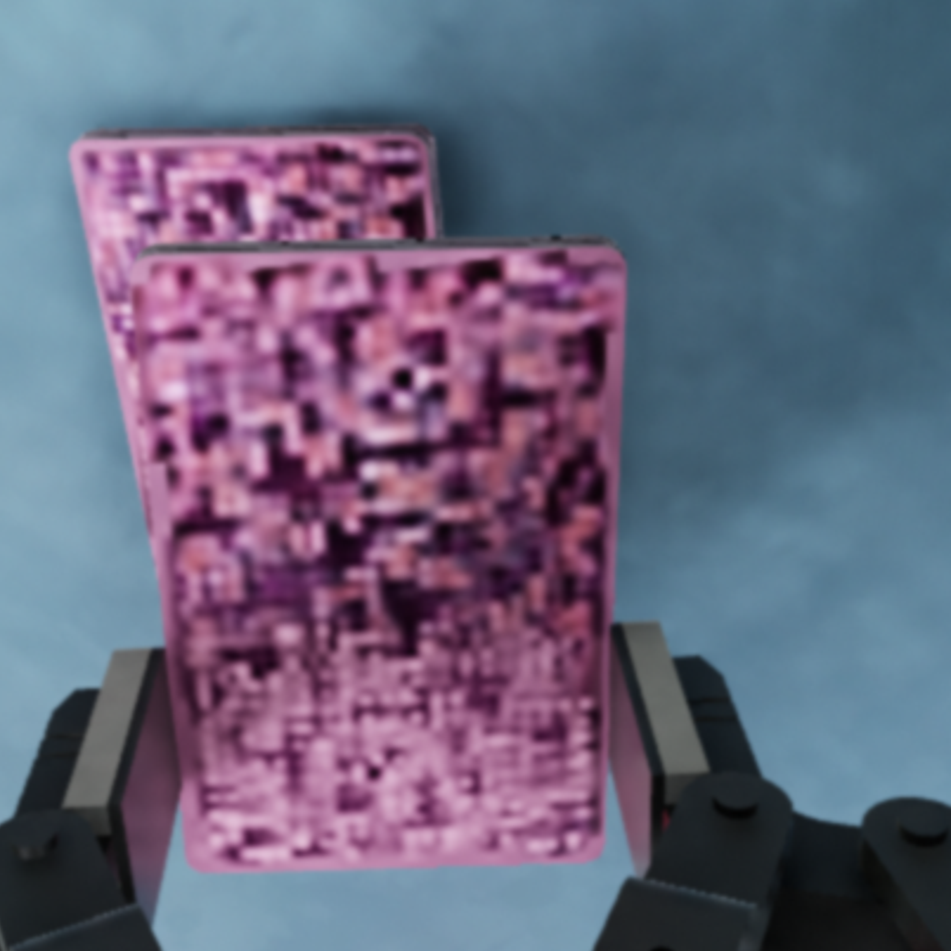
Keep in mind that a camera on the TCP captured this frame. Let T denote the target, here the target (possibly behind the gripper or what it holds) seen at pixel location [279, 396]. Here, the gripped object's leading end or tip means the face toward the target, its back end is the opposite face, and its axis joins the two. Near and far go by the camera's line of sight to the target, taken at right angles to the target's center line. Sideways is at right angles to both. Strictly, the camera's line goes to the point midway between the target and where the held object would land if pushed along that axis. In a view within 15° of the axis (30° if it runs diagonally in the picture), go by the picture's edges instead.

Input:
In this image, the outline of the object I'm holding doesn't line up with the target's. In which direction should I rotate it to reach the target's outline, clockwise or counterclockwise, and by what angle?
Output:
Counterclockwise, 3°.

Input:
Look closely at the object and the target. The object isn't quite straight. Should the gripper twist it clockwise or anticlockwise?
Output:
anticlockwise

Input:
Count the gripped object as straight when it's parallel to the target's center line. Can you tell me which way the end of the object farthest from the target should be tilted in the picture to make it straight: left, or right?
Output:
Left

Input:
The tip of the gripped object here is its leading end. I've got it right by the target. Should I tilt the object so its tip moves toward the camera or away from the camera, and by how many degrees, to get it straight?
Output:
Tip toward the camera, 13°

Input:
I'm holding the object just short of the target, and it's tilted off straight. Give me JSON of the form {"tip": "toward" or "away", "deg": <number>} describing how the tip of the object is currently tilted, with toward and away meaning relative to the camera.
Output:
{"tip": "away", "deg": 13}

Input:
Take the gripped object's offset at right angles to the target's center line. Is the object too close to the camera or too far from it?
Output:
Too close

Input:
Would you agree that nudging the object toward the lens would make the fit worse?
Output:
Yes

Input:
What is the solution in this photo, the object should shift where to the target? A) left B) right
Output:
A

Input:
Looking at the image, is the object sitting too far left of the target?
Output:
No

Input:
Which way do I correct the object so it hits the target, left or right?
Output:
left
